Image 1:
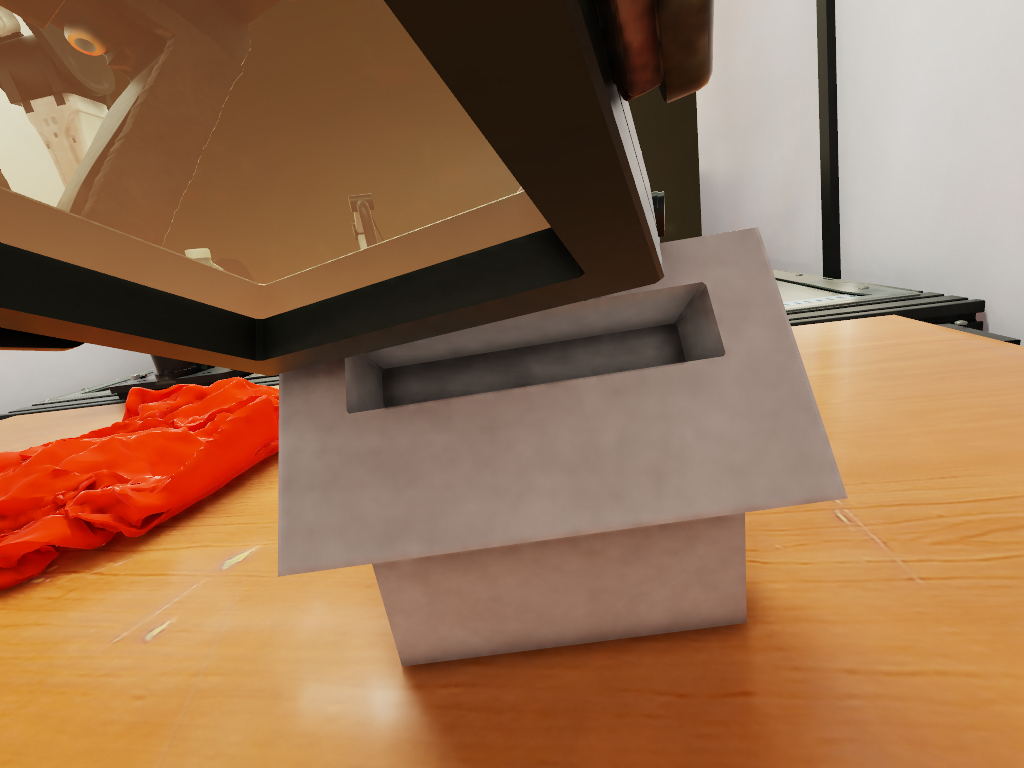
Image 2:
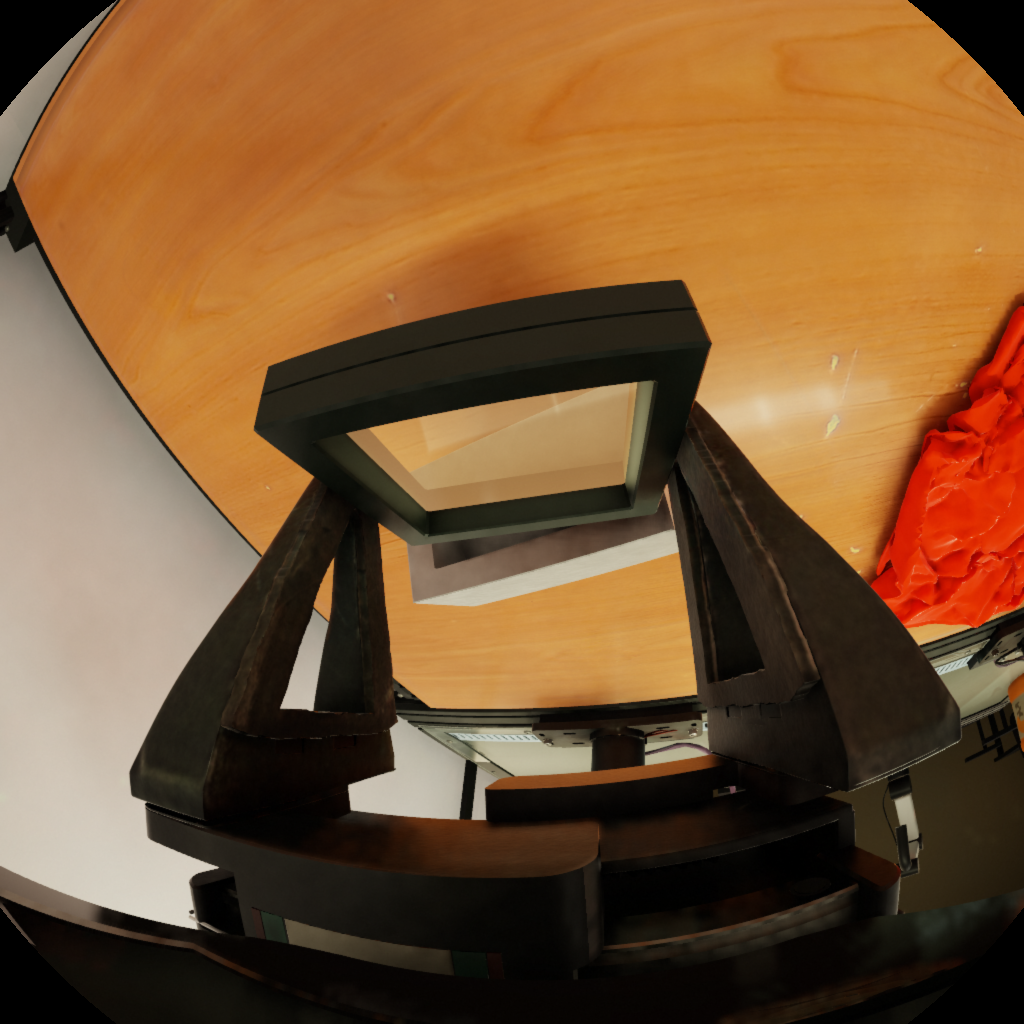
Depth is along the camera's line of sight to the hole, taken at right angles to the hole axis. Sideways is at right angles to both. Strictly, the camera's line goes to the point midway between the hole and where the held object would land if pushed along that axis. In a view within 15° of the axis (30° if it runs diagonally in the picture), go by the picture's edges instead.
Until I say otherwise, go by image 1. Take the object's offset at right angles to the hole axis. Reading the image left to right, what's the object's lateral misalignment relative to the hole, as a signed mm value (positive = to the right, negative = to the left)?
-13.2 mm

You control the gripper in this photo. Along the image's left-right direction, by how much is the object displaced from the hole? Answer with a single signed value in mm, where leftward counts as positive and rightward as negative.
+13.2 mm

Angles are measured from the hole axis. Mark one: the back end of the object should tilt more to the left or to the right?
right

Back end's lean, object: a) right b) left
b

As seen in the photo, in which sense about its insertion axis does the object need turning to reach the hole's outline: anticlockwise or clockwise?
anticlockwise

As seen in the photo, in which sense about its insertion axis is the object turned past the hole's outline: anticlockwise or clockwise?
clockwise

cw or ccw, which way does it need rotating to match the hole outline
ccw

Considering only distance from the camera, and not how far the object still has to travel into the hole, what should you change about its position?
Move it closer to the camera
